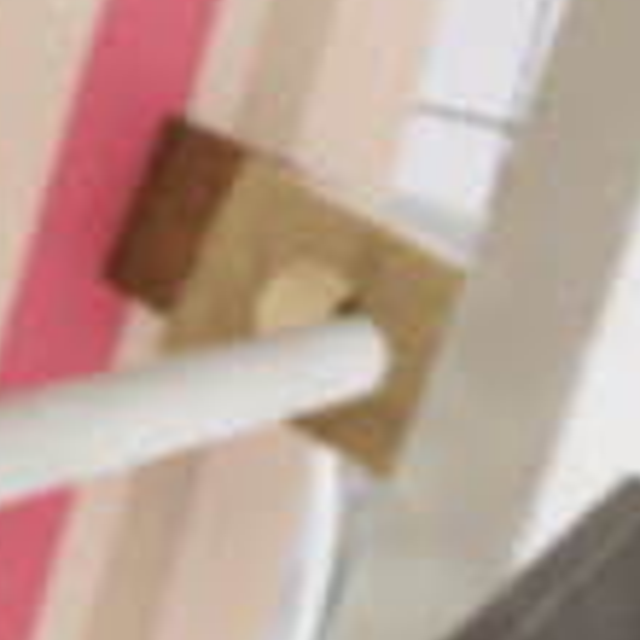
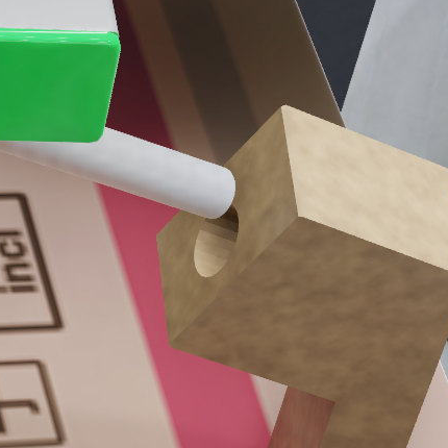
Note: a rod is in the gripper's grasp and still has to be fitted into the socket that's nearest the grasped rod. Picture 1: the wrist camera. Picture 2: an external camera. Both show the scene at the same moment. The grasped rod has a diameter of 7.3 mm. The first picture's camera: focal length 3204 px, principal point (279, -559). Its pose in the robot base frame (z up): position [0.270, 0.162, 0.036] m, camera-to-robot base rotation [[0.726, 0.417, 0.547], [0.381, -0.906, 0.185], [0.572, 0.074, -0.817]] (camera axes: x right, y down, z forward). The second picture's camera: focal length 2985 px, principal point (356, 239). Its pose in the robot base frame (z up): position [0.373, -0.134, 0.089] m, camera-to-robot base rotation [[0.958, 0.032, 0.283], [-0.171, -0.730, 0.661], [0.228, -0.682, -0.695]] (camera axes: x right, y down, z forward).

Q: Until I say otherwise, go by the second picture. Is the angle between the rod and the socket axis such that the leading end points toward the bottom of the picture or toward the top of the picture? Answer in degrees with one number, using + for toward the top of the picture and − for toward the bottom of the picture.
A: 1

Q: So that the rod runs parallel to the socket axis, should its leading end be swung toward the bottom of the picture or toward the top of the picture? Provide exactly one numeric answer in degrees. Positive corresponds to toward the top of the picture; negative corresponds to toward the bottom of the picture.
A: -1

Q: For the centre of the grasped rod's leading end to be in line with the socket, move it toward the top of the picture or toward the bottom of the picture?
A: down

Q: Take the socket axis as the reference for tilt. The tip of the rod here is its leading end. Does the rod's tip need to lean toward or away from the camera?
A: It needs to lean toward the camera.

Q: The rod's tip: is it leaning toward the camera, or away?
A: away

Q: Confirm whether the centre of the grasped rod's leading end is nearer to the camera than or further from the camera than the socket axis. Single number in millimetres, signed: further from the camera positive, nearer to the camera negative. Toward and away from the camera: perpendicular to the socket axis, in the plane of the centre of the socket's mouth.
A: -6.0

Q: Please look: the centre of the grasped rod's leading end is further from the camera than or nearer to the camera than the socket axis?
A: nearer
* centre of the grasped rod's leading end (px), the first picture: (350, 355)
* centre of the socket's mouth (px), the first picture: (306, 320)
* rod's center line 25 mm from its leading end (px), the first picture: (234, 386)
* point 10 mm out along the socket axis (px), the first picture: (258, 306)
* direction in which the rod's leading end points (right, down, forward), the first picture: [0.41, 0.15, 0.90]
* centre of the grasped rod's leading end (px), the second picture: (216, 192)
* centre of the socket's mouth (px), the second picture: (216, 239)
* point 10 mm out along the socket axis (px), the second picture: (156, 218)
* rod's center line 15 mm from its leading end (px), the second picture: (136, 166)
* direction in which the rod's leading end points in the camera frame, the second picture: [0.67, 0.22, 0.70]
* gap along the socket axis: 5.9 mm
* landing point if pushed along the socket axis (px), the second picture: (251, 205)
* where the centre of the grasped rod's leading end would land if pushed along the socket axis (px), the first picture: (377, 363)

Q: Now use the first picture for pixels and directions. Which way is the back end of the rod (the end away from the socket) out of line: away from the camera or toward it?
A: Toward it

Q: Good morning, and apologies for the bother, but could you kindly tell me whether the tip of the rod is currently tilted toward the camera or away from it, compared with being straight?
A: Away
